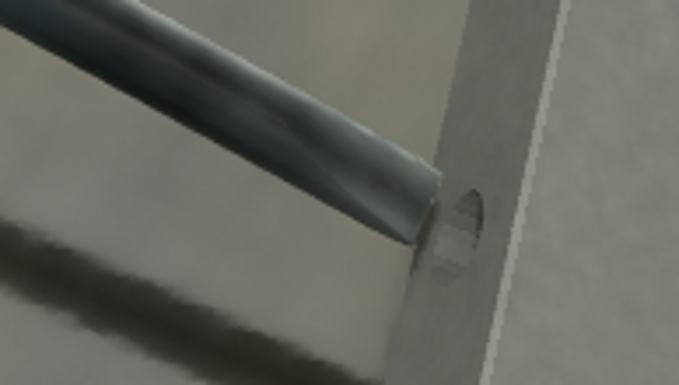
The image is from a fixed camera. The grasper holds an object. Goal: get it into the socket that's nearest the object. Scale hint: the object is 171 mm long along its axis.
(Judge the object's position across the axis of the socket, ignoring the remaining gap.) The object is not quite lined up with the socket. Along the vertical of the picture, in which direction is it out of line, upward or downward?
Upward

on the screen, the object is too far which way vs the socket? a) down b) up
b

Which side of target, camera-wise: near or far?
Near.

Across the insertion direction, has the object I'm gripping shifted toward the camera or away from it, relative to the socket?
It has shifted toward the camera.

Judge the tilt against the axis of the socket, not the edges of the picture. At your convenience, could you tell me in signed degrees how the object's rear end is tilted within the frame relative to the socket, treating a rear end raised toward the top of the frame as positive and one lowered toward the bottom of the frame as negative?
+7°

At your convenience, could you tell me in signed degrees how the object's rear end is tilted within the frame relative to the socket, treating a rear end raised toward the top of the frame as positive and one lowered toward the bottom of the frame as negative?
+7°

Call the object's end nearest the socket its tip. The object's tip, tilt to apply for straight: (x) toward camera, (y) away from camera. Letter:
y
